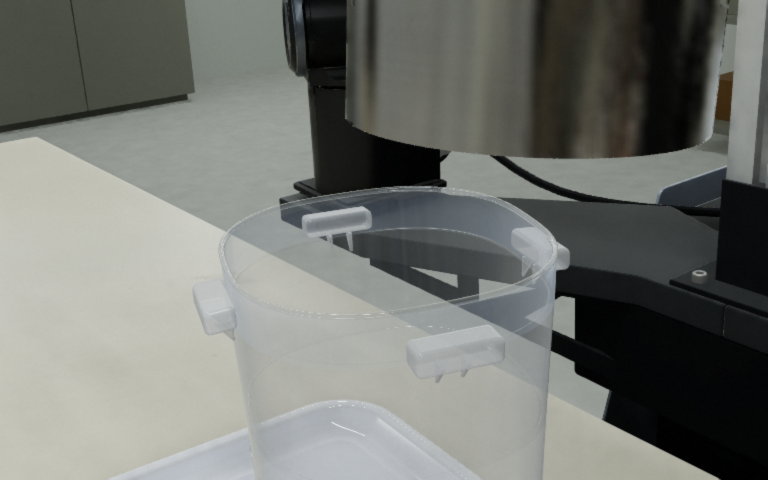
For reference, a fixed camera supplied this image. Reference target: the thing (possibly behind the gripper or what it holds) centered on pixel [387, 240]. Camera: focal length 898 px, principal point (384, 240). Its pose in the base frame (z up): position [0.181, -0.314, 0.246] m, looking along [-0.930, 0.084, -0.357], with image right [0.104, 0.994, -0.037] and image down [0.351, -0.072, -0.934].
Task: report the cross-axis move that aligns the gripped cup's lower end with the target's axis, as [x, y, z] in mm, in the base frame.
[-26.6, -24.9, 0.0]

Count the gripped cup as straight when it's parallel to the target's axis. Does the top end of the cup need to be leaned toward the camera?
Yes

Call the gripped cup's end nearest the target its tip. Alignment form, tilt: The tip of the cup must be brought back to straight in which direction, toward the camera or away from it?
The tip must be brought back 3° away from the camera.

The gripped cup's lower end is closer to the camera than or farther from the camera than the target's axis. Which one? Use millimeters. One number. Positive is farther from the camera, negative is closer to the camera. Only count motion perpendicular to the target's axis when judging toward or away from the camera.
-22.0

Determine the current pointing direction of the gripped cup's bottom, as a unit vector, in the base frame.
[0.04, -0.06, -1.00]

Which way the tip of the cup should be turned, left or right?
It should be turned to the right.

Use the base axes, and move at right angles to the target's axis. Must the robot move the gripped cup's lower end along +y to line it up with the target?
no

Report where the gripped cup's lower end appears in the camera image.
(523, 117)

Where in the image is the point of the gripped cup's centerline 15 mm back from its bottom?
(529, 39)

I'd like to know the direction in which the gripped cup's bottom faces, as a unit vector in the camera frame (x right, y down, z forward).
[-0.02, 0.95, 0.31]

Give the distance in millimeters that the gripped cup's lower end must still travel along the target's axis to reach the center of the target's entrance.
33.7 mm
